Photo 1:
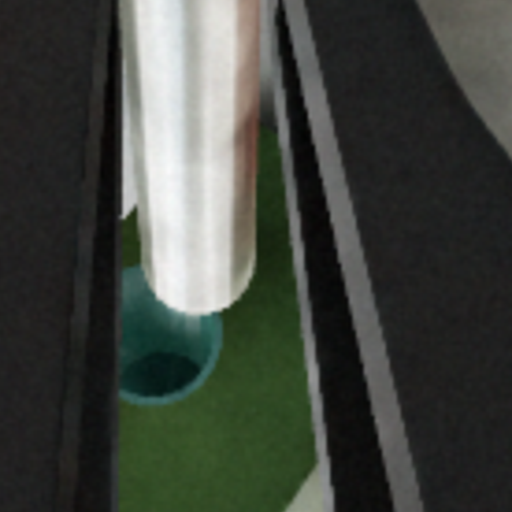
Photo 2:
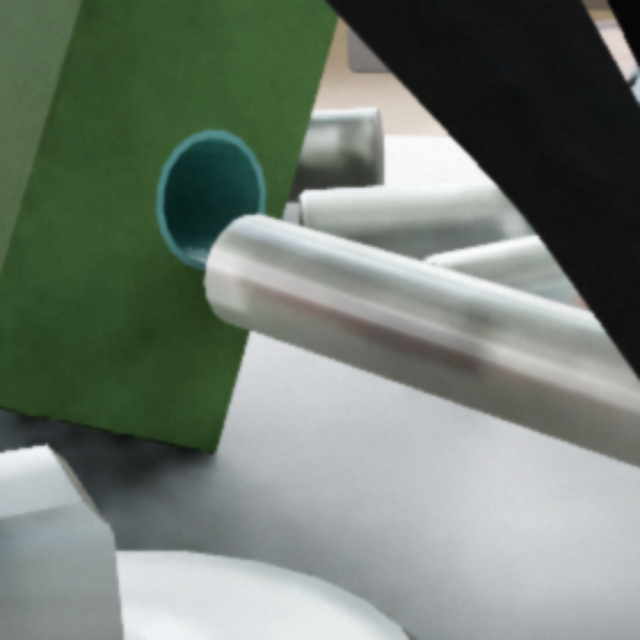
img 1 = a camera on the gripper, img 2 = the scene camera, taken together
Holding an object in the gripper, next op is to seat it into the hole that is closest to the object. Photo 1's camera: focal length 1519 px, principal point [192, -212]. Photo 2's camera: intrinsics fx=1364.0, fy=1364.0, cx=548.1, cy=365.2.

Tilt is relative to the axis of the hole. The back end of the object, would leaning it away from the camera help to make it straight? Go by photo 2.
No
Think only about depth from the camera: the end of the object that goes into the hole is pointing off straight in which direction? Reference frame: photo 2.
Toward the camera
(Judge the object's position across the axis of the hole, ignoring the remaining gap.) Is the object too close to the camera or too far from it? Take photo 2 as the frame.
Too close
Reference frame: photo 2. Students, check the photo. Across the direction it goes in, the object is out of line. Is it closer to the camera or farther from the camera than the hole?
Closer
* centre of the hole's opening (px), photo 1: [152, 332]
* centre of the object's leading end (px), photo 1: [198, 265]
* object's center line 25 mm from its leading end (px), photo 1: [195, 156]
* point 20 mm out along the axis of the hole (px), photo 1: [145, 275]
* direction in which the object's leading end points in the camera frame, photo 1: [0.02, 0.67, 0.74]
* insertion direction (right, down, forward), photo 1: [0.02, 0.59, 0.81]
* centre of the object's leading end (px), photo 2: [238, 266]
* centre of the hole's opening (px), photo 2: [213, 200]
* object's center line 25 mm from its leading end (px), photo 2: [411, 322]
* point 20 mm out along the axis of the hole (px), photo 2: [338, 218]
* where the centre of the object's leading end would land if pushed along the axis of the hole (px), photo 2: [187, 257]
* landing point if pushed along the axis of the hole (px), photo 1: [199, 289]
